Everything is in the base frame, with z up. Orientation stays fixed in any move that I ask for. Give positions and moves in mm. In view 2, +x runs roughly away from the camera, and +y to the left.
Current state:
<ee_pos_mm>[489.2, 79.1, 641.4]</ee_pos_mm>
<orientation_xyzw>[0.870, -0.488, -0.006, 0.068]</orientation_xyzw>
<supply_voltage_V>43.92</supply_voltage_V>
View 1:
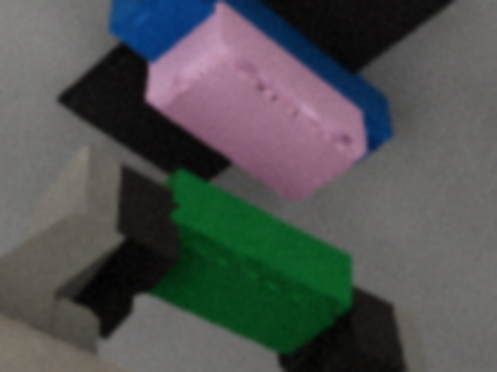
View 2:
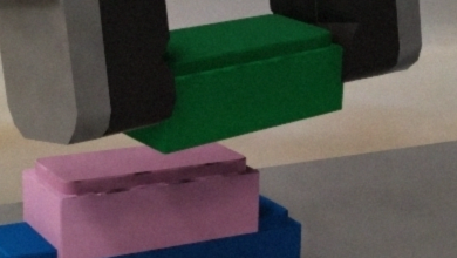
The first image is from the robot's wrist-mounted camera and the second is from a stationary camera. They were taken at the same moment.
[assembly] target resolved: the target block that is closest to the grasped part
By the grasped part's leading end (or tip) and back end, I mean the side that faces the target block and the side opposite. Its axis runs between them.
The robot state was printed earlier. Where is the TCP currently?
[489.2, 79.1, 641.4]
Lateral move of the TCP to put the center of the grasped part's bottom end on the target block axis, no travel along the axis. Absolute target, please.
[497.5, 90.4, 641.4]
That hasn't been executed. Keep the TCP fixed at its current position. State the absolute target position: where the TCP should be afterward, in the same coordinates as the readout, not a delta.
[489.2, 79.1, 641.4]
